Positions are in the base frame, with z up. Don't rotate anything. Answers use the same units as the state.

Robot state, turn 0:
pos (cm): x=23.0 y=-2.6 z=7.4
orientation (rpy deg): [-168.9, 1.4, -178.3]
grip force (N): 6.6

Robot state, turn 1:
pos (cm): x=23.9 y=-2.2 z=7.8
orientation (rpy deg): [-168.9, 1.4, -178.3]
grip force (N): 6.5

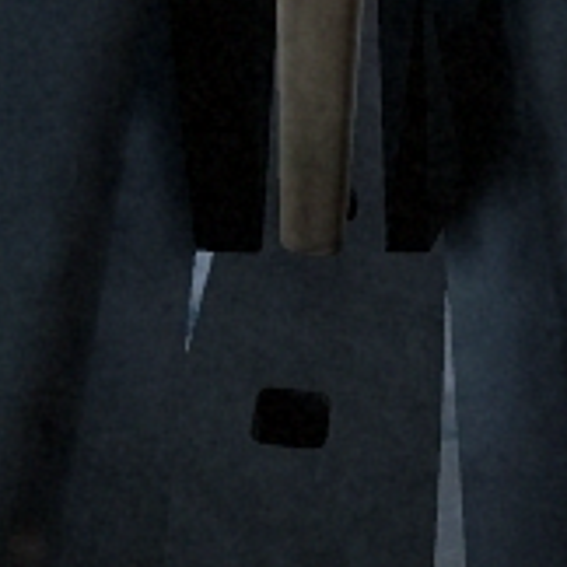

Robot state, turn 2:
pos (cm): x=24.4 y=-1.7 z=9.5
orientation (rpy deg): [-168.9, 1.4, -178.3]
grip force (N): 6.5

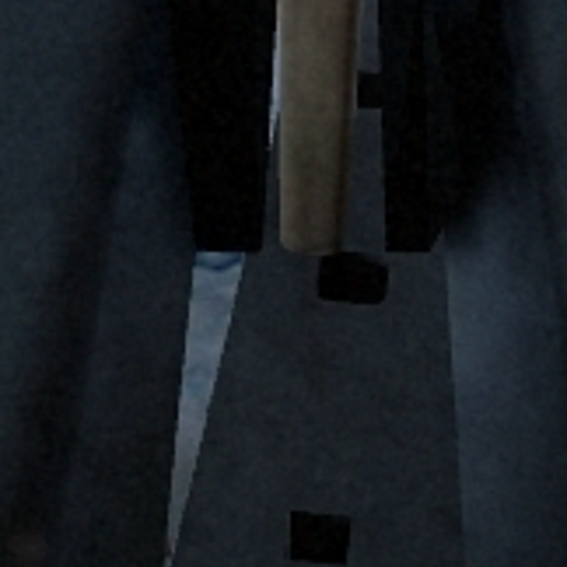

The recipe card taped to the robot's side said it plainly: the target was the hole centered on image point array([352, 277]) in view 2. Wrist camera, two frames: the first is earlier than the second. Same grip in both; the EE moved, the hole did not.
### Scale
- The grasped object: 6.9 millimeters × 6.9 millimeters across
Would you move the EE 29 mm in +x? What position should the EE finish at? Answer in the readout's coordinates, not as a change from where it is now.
x=27.3 y=-1.7 z=9.5
